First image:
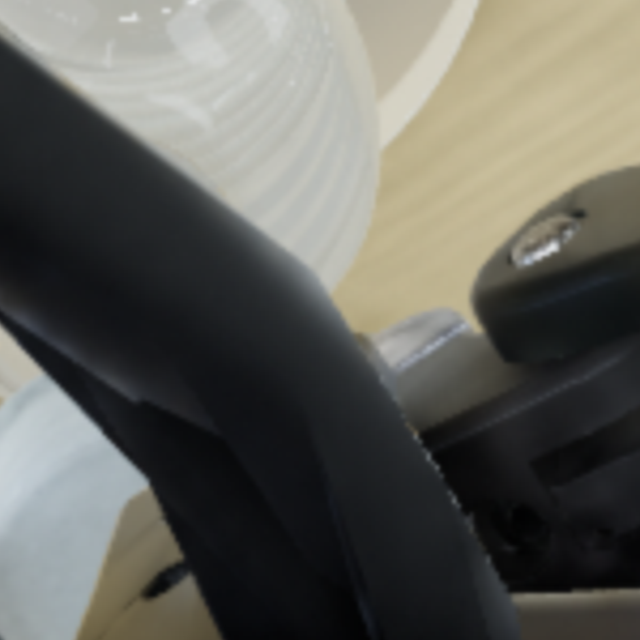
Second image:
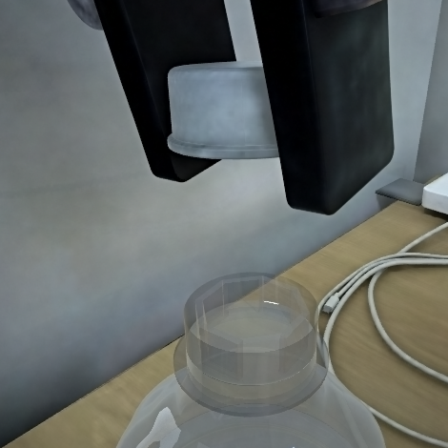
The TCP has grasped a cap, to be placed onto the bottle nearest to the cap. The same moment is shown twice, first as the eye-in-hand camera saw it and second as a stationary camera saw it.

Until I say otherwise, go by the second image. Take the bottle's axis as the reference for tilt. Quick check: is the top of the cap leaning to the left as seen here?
Yes.

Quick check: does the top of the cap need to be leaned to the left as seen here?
No.

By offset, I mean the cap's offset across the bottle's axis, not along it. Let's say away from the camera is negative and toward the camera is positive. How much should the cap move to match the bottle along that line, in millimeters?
+4.5 mm

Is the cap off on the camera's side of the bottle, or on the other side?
the other side

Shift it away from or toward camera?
Toward

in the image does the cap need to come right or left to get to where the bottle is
left

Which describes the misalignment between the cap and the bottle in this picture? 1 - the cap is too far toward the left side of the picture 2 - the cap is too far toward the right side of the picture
2

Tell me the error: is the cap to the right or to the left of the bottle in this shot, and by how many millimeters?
To the right, 0.8 millimeters

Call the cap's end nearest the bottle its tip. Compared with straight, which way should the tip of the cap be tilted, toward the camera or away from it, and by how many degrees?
Away from the camera, 6°

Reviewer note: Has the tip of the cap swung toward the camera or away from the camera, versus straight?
The tip has swung 6° toward the camera.

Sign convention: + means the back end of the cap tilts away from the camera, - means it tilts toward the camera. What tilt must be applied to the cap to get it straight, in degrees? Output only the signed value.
-6
